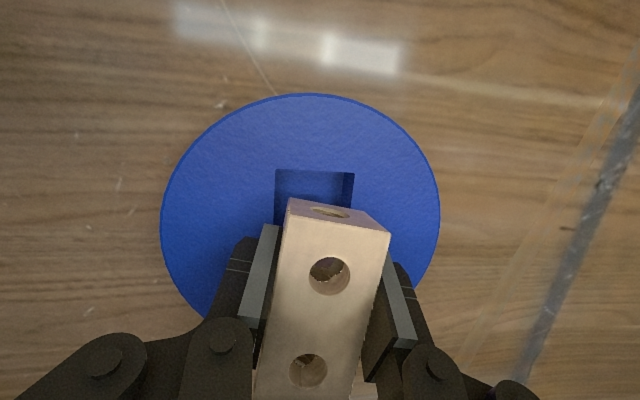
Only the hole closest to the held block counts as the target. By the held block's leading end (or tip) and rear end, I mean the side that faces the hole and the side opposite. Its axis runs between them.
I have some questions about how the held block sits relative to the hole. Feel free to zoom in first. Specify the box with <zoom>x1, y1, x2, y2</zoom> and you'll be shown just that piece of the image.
<zoom>120, 70, 410, 360</zoom>
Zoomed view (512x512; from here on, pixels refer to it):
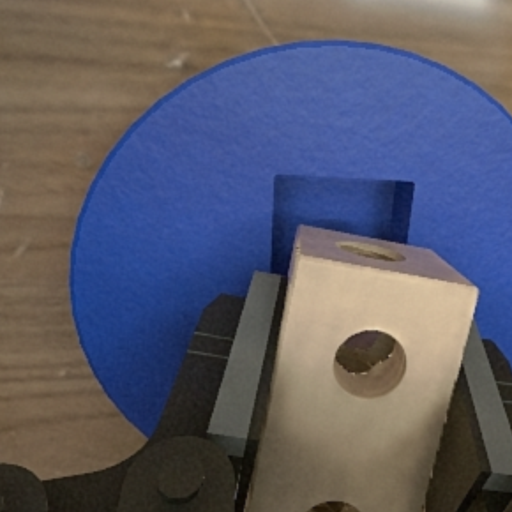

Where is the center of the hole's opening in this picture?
(335, 303)

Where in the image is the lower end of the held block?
(337, 369)

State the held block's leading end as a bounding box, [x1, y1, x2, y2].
[246, 223, 432, 499]

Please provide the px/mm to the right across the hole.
4.1

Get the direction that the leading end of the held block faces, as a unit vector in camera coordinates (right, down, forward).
[-0.10, -0.17, 0.98]

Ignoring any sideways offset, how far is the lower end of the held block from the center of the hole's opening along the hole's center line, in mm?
16.3 mm

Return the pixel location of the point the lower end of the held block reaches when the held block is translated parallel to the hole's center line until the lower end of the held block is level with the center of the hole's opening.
(330, 330)

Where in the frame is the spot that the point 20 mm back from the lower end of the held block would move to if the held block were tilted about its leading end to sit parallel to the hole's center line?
(350, 434)

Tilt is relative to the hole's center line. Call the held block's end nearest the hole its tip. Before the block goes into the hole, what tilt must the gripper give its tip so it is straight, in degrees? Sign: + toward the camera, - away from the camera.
+10°

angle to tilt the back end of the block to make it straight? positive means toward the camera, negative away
-10°

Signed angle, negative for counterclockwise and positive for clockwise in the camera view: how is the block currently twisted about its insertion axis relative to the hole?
8°

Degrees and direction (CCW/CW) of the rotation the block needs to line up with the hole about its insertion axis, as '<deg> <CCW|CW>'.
8 CCW

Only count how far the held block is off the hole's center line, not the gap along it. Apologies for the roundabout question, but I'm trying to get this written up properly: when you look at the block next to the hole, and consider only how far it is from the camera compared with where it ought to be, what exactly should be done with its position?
Move it closer to the camera

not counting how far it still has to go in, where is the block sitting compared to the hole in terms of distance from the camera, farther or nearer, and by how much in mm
farther, 7.2 mm
